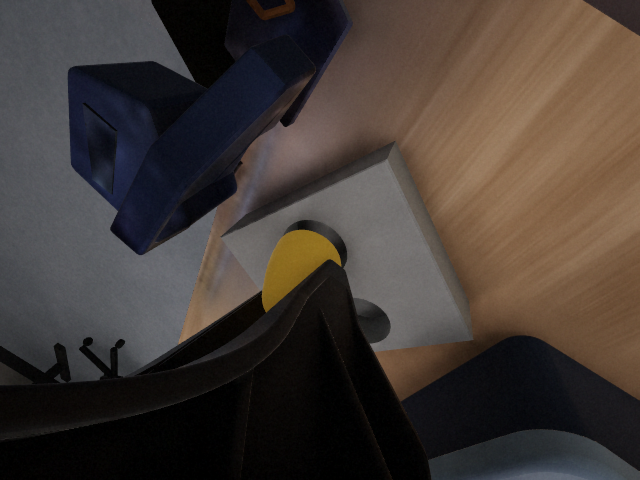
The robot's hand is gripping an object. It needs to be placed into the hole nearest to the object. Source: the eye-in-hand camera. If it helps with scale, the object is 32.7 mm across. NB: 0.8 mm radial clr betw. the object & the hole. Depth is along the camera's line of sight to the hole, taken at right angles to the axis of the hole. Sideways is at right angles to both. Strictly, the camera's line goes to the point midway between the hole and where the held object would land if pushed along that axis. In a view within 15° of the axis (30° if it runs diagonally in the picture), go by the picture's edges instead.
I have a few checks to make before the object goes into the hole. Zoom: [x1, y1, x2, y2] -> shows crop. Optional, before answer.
[250, 170, 380, 300]
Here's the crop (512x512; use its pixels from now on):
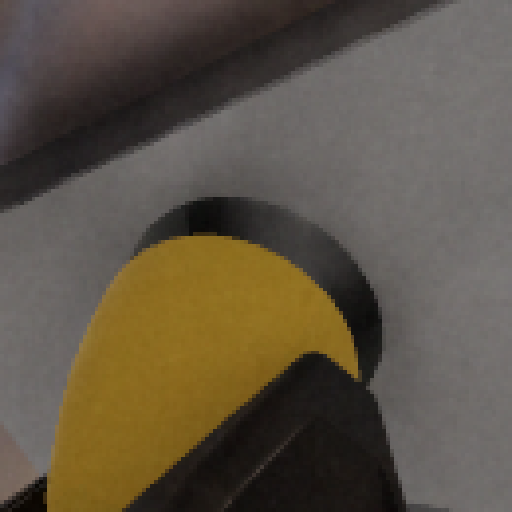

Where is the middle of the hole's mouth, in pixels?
(251, 317)

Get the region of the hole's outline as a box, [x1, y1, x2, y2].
[126, 196, 382, 425]

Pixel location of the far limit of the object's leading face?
(173, 444)

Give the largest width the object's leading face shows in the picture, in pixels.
273 px

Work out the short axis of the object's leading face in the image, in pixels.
218 px

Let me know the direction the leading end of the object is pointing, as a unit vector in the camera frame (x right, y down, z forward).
[0.29, -0.45, 0.84]

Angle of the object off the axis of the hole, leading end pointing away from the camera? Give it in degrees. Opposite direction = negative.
5

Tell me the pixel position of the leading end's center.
(227, 356)

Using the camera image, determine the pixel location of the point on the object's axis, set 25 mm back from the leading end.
(148, 480)

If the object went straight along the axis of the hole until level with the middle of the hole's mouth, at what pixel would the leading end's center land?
(253, 314)
